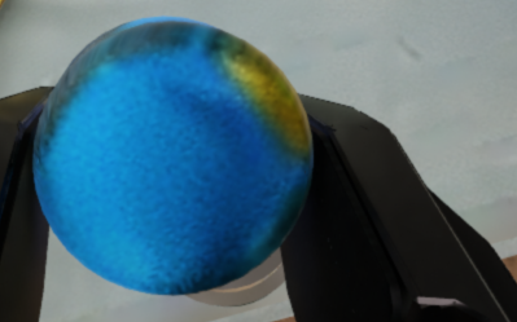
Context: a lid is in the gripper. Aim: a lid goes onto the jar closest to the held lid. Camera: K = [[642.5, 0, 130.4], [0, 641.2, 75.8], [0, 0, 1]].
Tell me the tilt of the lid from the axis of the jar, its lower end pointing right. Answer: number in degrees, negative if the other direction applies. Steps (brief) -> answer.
Lower end at (163, 131)
10 mm back along its center line: (169, 149)
If it were straight, that would be at (154, 111)
The difference has a component of 12.7 px right
At about 7.72 px/mm, that's 12.7 / 7.72 = 1.6 mm
Its top leans asin(1.6 / 10) = 9° that way, so its lower end points left
=> -9

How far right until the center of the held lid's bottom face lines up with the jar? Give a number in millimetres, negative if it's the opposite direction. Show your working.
Lower end at (163, 131), jar at (218, 204)
Gap along the axis ≈ 19.9 mm
Pushed straight on, it lands at (177, 161)
Its miss has a component of 39.6 px left
Scale that way ≈ 5.91 px/mm
Offset = 39.6 / 5.91 = 6.7 mm
=> 6.7

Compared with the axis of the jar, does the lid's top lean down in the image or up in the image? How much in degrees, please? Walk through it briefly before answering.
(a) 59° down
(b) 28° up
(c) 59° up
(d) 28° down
Lower end at (163, 131)
10 mm back along its center line: (169, 149)
If it were straight, that would be at (154, 111)
The difference has a component of 35.0 px down in the image
At about 7.5 px/mm, that's 35.0 / 7.5 = 4.7 mm
Its top leans asin(4.7 / 10) = 28° that way, so its lower end points up in the image
=> d

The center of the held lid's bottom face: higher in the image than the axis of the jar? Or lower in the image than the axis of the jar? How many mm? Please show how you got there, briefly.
Lower end at (163, 131), jar at (218, 204)
Gap along the axis ≈ 19.9 mm
Pushed straight on, it lands at (177, 161)
Its miss has a component of 44.3 px up in the image
Scale that way ≈ 5.87 px/mm
Offset = 44.3 / 5.87 = 7.5 mm
=> higher, 7.5 mm

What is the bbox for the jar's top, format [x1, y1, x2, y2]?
[138, 127, 301, 289]

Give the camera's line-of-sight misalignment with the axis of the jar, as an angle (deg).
9°

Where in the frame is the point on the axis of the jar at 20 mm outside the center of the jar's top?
(212, 182)

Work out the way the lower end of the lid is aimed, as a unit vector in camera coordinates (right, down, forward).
[-0.02, -0.13, 0.99]

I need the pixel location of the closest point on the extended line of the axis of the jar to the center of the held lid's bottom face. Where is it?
(212, 182)
